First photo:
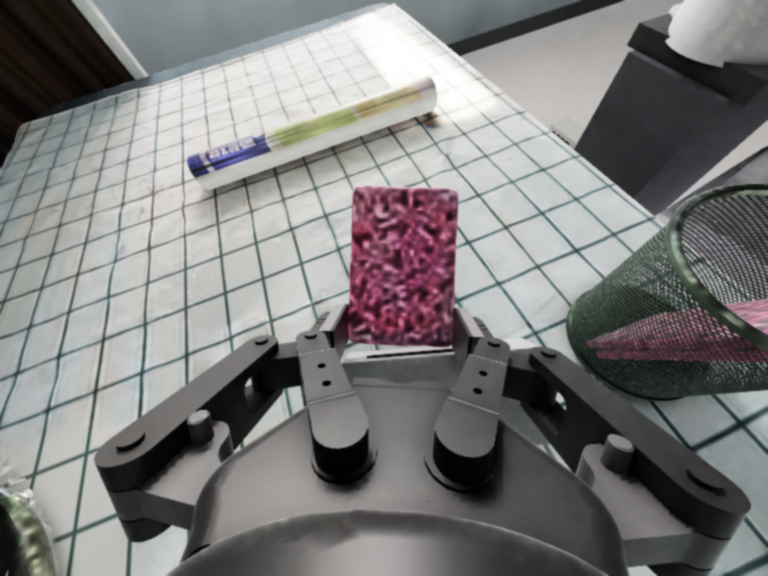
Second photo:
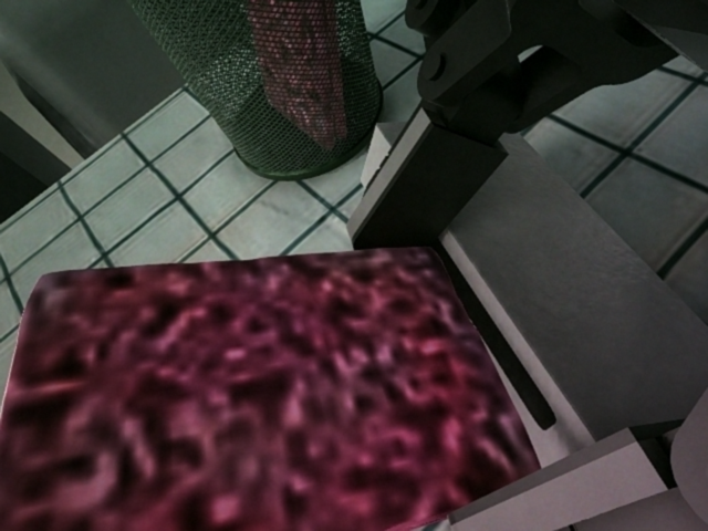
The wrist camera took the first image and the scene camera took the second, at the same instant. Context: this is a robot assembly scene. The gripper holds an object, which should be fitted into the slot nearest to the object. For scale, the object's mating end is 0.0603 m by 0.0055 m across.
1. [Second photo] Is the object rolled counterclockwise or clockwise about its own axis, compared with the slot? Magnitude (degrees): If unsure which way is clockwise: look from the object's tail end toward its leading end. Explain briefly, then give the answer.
Across its leading end, its midline runs from (434, 251) to (547, 478)
Matched to the slot, that would run from (434, 249) to (545, 478)
So it's rolled about 1° counterclockwise
So: Counterclockwise, 1 degree

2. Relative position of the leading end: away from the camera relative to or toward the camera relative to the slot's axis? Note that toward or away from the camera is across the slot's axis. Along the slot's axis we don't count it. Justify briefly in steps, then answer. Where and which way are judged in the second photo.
The second photo: leading end at (480, 345), slot at (473, 308)
The first photo: leading end at (399, 345), slot at (418, 352)
Let g be the gap along the axis, d the offset away from the second photo's camera, and s the offset downward in the second photo
s ≈ 8.7 mm
In the second photo it looks 0.8 mm out along the axis: 0.8 g + 0.6 d - 0.03 s = 0.8
In the first photo it looks 4.9 mm out along the axis: 0.96 g + 0.25 d + 0.09 s = 4.9
Solving: g = 5.9 mm, d = -6.1 mm
So: Toward

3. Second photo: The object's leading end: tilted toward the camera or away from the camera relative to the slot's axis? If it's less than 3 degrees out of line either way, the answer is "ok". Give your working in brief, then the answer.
If it were straight, the object would be seen about 53° from end-on
It's seen about 58° from end-on
Its tail end leans 58 - 53 = 5° away from the camera, so its leading end points toward the camera
So: Toward

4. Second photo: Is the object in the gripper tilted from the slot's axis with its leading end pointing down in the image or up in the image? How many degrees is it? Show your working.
Leading end at (480, 345)
50 mm back along its center line: (255, 382)
If it were straight, that would be at (263, 412)
The difference has a component of 30.4 px up in the image
At about 5.54 px/mm, that's 30.4 / 5.54 = 5.5 mm
Its tail end leans asin(5.5 / 50) = 6° that way, so its leading end points down in the image
So: Down, 6 degrees
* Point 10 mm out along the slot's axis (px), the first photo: (416, 335)
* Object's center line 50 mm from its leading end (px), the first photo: (402, 258)
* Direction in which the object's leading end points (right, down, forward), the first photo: [-0.03, 1.00, 0.00]
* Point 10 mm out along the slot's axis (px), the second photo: (440, 316)
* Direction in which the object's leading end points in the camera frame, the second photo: [0.95, -0.09, 0.31]
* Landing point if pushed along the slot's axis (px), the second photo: (500, 339)
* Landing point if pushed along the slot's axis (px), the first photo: (400, 355)

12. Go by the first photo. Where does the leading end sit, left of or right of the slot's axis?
Left

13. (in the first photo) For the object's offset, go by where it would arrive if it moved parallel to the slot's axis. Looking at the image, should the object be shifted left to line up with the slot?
No
